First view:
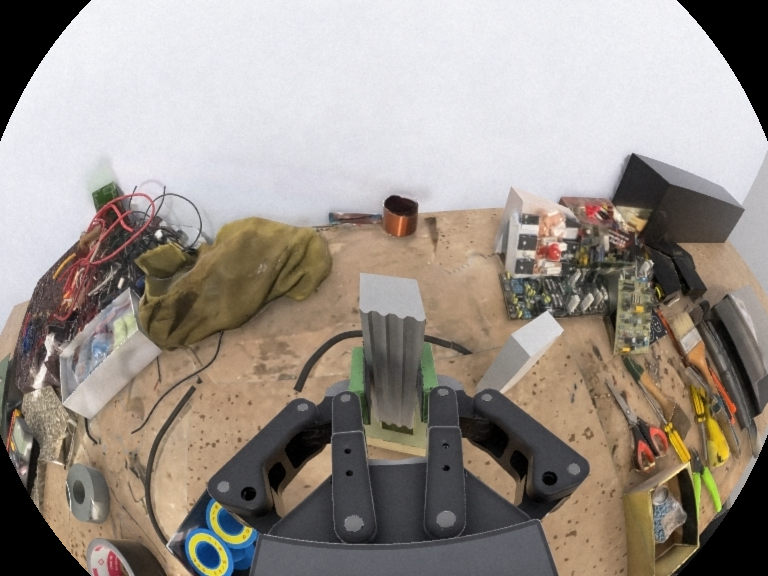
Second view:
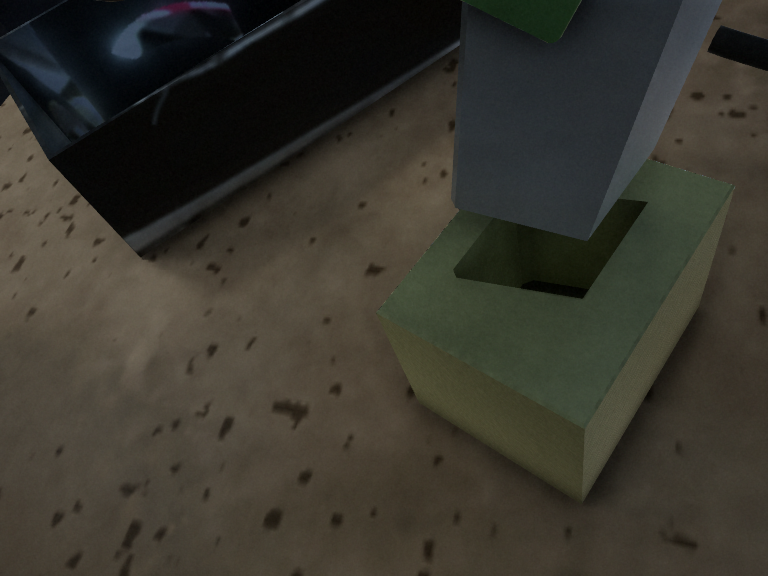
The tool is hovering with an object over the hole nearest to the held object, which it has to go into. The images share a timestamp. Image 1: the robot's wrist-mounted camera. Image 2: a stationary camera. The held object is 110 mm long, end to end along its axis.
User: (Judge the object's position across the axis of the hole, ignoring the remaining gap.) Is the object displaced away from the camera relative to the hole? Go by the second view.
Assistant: Yes

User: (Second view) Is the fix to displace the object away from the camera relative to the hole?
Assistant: No

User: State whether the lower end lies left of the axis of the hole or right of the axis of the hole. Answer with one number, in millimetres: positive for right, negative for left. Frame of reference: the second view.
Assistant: 1.4

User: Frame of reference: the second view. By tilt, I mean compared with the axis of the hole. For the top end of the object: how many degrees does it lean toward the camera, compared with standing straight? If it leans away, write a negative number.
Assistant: +3.6°

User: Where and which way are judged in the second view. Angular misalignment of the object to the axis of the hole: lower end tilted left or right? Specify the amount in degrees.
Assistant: Left, 11.0 deg

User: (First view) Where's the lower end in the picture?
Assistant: (392, 408)

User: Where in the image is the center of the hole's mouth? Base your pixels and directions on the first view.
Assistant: (396, 414)

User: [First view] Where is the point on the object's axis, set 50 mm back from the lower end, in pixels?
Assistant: (391, 371)

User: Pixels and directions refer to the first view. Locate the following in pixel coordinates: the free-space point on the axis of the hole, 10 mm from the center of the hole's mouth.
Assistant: (397, 411)

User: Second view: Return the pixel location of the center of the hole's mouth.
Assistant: (548, 238)

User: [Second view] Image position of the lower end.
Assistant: (552, 175)

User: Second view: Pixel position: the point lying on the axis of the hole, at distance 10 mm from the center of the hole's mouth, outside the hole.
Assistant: (546, 209)

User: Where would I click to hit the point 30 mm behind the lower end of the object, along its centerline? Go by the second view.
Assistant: (583, 57)

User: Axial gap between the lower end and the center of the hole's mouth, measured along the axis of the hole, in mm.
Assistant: 16.6 mm

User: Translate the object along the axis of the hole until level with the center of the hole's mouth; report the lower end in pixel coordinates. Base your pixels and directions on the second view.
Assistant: (554, 226)

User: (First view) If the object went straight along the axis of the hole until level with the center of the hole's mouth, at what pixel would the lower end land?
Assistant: (392, 414)
